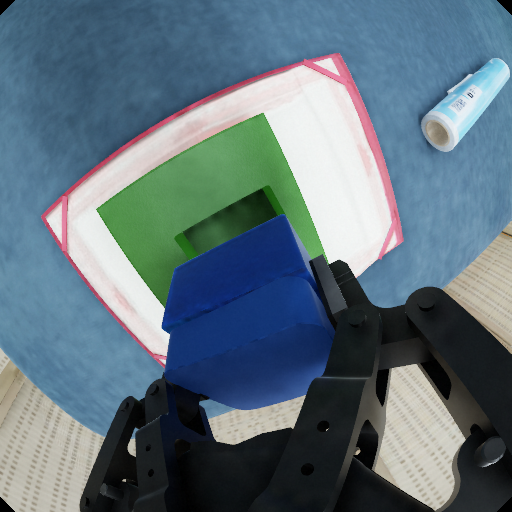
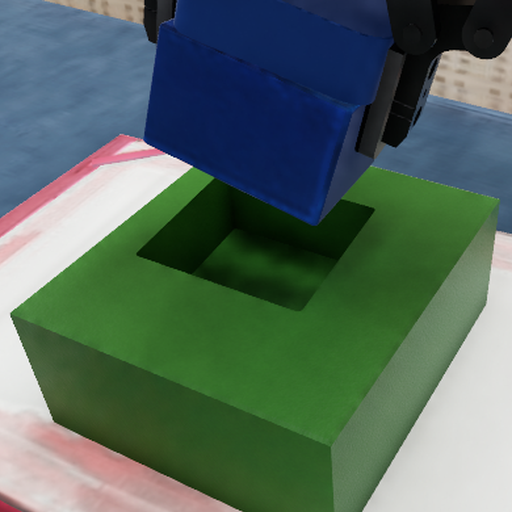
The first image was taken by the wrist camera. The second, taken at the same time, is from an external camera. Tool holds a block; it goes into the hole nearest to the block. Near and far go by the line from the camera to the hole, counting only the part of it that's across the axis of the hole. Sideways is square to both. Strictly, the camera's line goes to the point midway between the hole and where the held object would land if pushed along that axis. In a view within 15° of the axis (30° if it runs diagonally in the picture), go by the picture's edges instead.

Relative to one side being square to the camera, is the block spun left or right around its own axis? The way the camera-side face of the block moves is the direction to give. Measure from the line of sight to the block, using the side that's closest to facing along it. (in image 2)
left
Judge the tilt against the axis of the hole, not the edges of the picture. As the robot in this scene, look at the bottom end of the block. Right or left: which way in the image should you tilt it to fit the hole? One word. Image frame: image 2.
right
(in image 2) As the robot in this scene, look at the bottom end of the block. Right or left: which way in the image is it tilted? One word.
left
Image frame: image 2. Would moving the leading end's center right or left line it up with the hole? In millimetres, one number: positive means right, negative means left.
-5.0
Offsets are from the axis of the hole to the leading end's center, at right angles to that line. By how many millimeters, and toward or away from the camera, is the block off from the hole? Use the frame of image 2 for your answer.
2.2 mm away from the camera.
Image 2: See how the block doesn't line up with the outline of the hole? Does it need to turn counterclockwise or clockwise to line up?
clockwise
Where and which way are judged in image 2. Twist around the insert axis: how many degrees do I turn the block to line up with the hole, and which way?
3.5°, clockwise
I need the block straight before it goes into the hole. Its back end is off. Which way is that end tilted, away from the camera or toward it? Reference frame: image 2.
Away from the camera.
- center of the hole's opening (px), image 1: (246, 250)
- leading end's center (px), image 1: (255, 278)
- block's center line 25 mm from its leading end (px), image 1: (260, 314)
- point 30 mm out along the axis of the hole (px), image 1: (256, 269)
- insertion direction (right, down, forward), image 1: [-0.21, -0.35, 0.91]
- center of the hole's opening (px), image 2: (259, 231)
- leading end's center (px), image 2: (265, 153)
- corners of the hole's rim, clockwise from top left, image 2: (126, 252), (227, 166), (385, 211), (298, 312)
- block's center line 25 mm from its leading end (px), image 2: (282, 83)
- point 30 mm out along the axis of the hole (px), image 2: (250, 157)
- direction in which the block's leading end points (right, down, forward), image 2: [-0.27, 0.76, 0.58]
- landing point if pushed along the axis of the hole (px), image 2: (272, 226)
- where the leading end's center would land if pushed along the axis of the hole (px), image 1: (246, 258)
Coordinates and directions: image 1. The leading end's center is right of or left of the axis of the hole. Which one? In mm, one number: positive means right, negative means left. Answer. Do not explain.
-2.6
